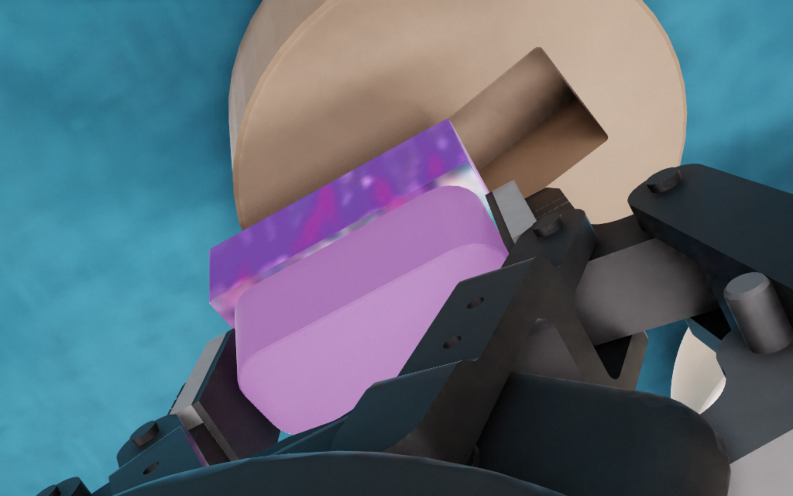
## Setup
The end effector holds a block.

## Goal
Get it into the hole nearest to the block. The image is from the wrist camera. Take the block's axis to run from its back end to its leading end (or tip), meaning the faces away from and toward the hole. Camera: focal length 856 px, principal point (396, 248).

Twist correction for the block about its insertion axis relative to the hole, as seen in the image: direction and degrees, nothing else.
counterclockwise 12°
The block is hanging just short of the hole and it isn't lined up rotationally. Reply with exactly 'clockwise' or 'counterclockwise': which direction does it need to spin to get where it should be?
counterclockwise
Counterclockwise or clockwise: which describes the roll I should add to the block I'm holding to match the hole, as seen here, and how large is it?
Counterclockwise, 12°.
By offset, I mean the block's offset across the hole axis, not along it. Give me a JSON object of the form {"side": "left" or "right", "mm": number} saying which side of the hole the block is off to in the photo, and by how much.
{"side": "left", "mm": 29}
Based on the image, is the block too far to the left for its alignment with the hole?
Yes
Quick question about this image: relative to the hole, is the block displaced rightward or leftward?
It's displaced leftward.
